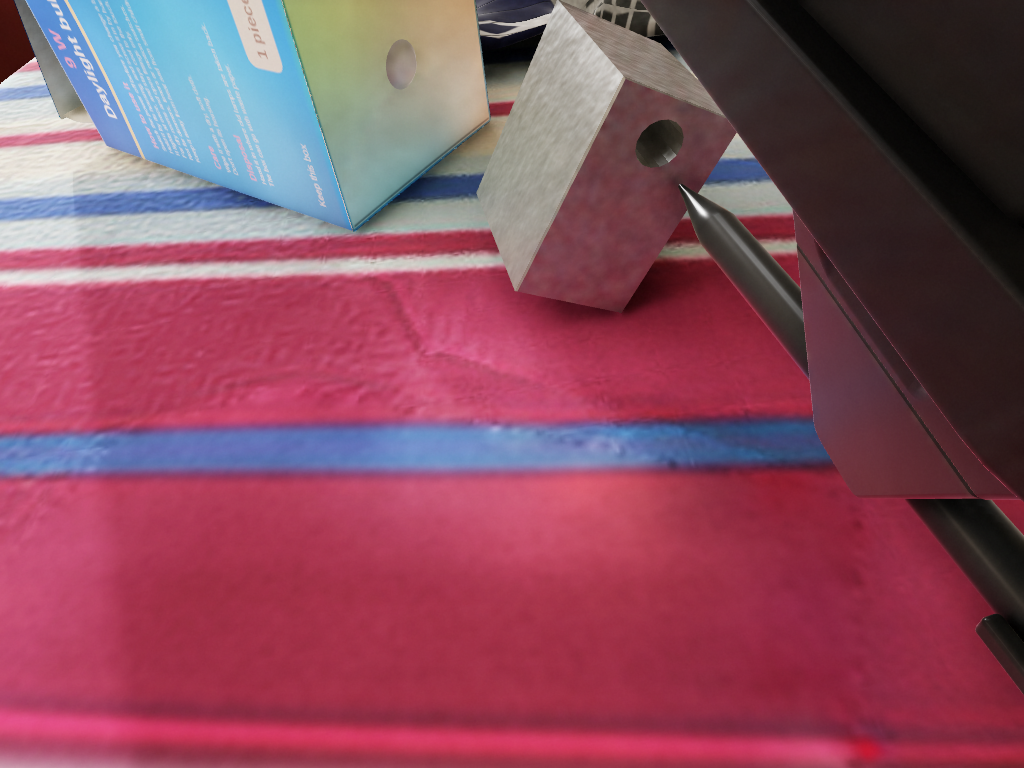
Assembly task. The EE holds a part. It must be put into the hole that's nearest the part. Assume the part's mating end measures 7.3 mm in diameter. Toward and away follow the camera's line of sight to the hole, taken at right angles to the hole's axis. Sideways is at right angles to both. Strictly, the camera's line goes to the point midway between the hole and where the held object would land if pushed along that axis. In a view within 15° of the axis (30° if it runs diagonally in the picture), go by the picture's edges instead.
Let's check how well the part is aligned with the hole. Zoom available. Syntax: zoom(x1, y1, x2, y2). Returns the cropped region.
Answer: zoom(600, 60, 810, 270)
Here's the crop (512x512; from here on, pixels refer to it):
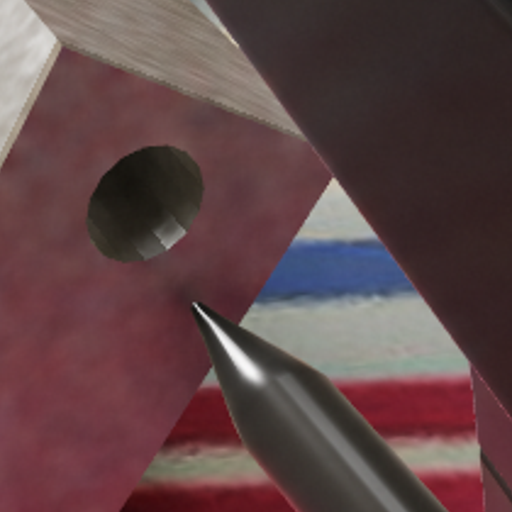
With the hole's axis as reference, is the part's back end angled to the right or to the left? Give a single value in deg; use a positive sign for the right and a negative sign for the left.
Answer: 1
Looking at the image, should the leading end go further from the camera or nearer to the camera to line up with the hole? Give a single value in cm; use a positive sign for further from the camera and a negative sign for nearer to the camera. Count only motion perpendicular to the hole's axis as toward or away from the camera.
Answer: -1.04
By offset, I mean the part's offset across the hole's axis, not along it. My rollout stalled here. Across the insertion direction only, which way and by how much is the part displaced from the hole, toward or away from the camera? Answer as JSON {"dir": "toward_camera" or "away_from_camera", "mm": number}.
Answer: {"dir": "away_from_camera", "mm": 10.4}
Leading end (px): [195, 306]
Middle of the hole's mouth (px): [145, 205]
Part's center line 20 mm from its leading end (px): [315, 447]
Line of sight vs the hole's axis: 37 deg
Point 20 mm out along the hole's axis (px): [260, 347]
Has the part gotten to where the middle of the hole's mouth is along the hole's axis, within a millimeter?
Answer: Yes
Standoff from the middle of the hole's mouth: 0.03 cm
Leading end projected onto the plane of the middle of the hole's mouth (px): [194, 304]
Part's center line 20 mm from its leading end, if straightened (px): [310, 451]
